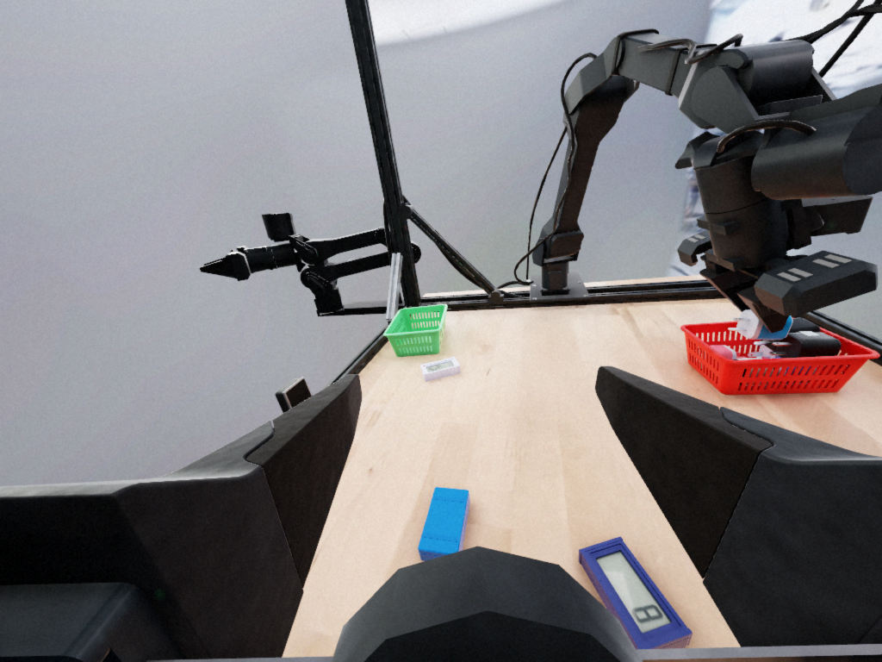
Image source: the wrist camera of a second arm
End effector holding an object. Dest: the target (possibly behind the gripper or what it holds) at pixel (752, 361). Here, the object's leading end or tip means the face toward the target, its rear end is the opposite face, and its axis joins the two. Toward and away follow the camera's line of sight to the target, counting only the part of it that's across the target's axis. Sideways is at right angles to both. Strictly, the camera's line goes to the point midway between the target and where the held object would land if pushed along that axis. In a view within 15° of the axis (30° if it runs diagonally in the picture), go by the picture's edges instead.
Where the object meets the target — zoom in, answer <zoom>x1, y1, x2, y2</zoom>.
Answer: <zoom>710, 310, 810, 410</zoom>
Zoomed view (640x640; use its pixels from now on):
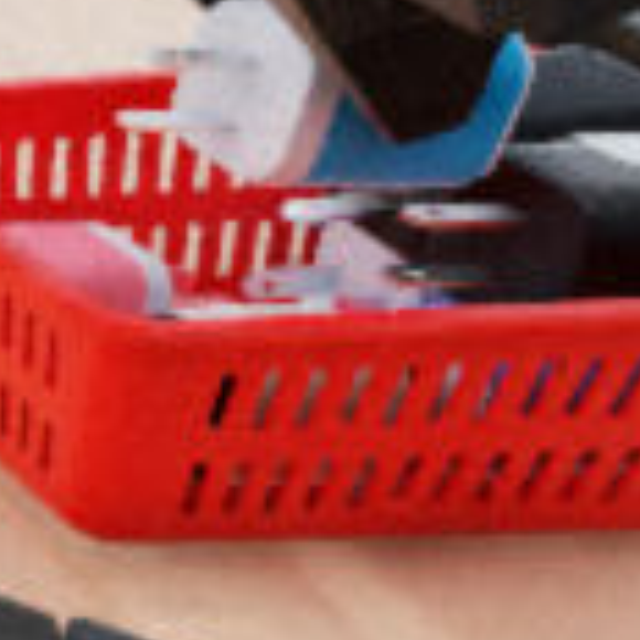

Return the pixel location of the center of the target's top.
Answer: (271, 326)

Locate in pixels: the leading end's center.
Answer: (315, 167)

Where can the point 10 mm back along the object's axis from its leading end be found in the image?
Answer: (332, 118)

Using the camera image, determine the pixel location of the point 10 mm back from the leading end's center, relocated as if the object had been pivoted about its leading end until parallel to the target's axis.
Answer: (328, 118)

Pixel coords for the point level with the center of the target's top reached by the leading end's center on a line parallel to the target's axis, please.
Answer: (272, 325)
